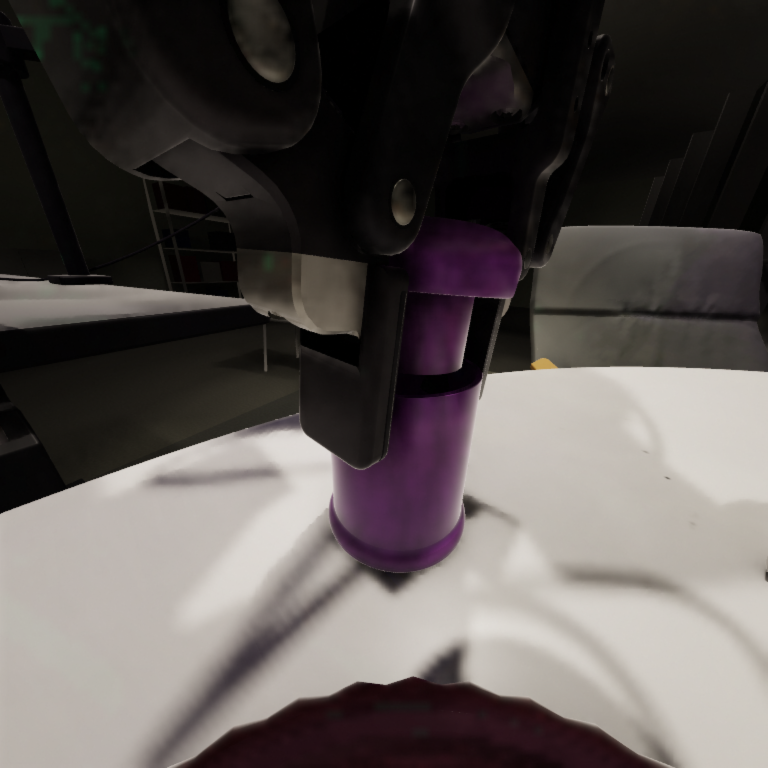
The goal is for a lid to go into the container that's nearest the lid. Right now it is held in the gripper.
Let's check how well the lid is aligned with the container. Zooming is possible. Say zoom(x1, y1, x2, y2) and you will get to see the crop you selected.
zoom(270, 180, 570, 480)
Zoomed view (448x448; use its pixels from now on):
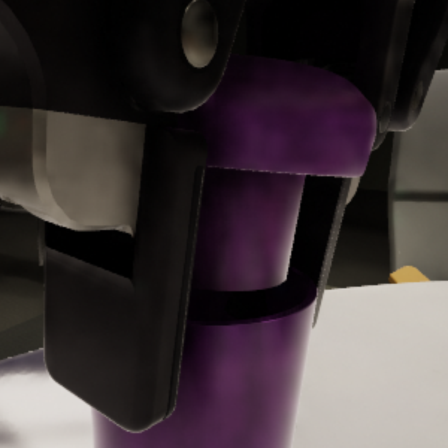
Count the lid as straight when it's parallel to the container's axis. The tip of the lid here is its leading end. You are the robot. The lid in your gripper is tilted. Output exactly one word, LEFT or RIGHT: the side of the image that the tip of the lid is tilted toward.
LEFT
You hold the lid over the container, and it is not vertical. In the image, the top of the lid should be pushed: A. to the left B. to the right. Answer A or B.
A
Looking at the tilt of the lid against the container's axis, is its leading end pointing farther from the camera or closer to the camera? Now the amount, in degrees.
Closer, 2 deg
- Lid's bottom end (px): (204, 264)
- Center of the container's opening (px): (198, 276)
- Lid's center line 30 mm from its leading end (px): (225, 77)
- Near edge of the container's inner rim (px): (195, 320)
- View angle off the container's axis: 72 deg
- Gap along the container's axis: 3.1 mm
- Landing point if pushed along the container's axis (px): (203, 280)
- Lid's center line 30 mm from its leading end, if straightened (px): (214, 75)
